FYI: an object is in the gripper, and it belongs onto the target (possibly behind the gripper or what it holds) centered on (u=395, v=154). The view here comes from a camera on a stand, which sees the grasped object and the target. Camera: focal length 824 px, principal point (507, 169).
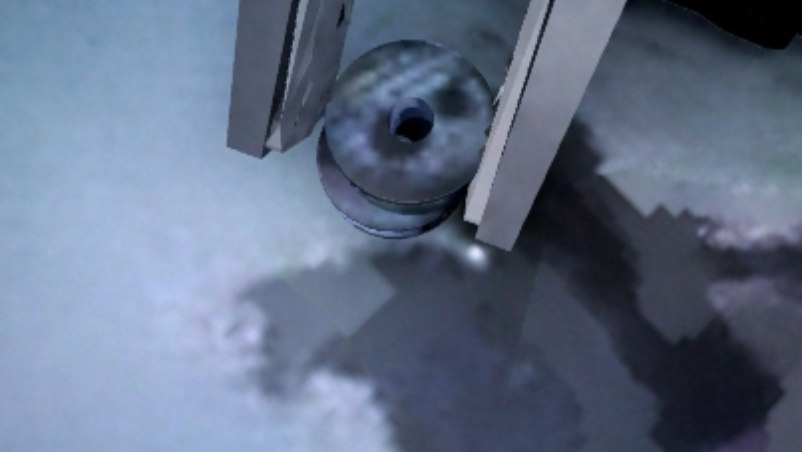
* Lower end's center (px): (415, 137)
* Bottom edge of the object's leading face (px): (413, 216)
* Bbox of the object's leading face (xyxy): [336, 62, 495, 216]
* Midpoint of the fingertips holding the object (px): (390, 165)
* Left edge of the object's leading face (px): (335, 137)
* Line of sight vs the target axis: 13°
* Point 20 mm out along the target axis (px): (390, 117)
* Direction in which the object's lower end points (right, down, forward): [-0.04, 0.22, 0.98]

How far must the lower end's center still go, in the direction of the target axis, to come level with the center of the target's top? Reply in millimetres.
Hard to tell from nearly end-on: about 0 to 9 mm. A side view would help.
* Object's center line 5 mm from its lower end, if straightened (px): (415, 128)
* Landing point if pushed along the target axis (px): (416, 144)
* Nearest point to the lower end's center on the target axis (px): (394, 148)

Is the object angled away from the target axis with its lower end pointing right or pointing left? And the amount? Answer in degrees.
Right, 4°

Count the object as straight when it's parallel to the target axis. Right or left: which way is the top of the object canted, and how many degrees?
Left, 4 degrees

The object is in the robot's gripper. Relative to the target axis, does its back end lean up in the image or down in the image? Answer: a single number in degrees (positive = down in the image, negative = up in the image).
-1

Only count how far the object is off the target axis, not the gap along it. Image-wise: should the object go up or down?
Down

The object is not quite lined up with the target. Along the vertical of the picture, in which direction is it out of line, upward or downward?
Upward
